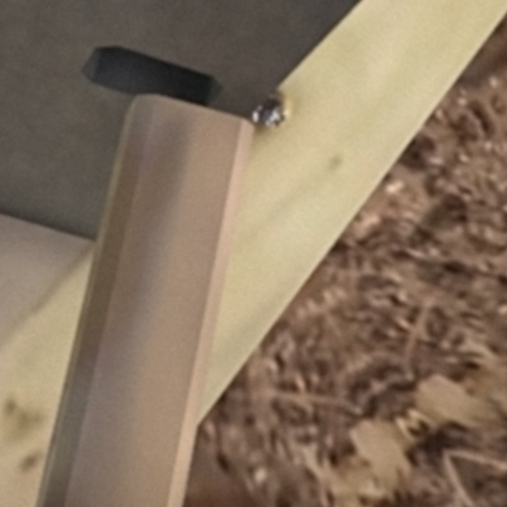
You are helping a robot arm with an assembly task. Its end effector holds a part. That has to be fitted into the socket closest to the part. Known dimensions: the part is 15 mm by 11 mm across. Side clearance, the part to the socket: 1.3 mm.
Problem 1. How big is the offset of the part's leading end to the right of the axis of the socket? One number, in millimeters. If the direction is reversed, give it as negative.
6
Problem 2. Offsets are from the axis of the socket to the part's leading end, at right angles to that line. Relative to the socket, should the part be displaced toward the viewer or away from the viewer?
Away from the viewer
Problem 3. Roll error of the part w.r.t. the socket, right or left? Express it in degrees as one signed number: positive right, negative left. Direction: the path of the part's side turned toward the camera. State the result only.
-3.3
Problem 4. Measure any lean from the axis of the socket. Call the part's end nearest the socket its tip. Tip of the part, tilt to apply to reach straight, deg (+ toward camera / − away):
-5.2°
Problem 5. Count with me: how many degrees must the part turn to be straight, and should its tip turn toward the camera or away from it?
5.2 degrees, away from the camera.
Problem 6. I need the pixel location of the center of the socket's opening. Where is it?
(151,79)
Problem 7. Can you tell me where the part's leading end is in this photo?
(189,118)
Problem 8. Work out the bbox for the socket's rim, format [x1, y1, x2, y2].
[75, 39, 230, 117]
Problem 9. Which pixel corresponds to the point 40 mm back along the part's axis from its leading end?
(118,454)
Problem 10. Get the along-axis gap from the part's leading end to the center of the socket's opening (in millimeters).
6 mm
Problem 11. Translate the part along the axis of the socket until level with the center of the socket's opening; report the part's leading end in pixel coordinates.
(199,72)
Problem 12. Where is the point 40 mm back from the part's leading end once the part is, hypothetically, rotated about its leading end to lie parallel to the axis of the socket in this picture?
(118,449)
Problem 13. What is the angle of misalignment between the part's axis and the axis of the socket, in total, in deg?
5.2°
